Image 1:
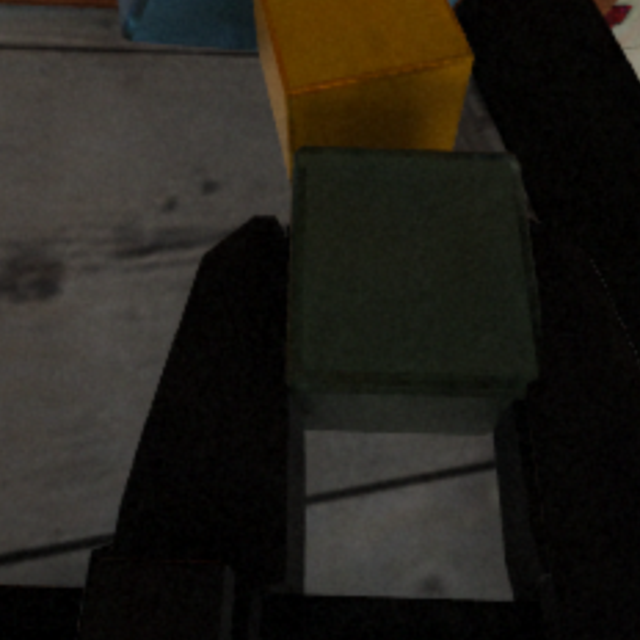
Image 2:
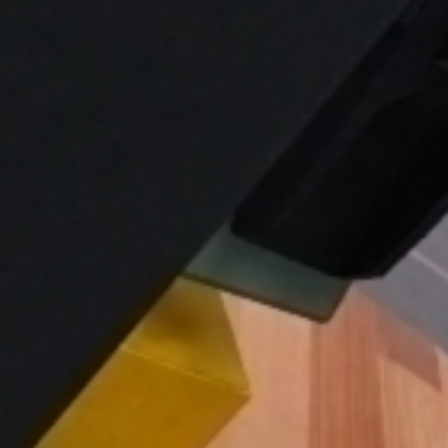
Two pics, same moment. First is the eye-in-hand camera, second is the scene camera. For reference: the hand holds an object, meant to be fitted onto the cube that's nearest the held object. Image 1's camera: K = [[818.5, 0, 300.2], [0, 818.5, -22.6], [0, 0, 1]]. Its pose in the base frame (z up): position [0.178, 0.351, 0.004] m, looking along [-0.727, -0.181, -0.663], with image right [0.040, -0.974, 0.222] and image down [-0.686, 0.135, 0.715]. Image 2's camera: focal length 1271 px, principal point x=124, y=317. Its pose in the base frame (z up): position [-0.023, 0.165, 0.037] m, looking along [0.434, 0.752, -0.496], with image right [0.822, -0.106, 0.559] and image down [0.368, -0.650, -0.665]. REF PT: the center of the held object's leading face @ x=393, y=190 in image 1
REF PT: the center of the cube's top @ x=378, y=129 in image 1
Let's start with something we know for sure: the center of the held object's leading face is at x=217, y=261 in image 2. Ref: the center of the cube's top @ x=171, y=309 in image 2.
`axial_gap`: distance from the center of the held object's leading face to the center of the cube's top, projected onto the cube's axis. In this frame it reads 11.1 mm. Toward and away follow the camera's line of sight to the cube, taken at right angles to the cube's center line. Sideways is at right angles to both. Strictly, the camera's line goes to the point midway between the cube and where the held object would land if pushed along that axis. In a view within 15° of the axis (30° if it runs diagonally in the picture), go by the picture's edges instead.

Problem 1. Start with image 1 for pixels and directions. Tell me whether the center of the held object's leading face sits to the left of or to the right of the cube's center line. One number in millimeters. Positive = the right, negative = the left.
-0.8
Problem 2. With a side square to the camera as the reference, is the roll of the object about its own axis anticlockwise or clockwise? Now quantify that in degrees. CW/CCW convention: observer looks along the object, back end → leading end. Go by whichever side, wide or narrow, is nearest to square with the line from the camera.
clockwise, 7.9°
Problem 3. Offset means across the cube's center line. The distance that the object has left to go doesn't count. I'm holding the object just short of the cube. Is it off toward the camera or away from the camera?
It's off toward the camera.
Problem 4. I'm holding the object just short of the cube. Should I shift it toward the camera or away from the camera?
I should shift it away from the camera.
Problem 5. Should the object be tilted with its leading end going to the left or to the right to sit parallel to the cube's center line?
left
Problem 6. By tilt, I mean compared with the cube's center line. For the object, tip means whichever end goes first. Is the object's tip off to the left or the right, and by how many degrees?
The right, 15.3°
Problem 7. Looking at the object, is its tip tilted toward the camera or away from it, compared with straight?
toward
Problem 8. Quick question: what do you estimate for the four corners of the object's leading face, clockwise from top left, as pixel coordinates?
x=294, y=139, x=520, y=148, x=473, y=231, x=289, y=224
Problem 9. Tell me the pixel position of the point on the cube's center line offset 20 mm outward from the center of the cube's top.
x=419, y=251
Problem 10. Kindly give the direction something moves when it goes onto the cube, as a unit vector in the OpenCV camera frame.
[-0.22, -0.72, 0.66]
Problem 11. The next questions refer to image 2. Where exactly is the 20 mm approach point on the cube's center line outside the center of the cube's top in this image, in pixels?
x=246, y=223
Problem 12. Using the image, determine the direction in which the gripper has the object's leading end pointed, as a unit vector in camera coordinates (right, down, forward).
[-0.42, 0.84, 0.34]
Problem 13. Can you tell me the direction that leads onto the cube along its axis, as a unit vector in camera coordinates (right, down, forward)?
[-0.56, 0.66, 0.50]
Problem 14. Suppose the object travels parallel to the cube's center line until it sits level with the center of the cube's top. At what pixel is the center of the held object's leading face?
x=177, y=307
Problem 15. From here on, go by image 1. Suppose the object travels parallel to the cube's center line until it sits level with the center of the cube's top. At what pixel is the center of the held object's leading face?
x=371, y=125
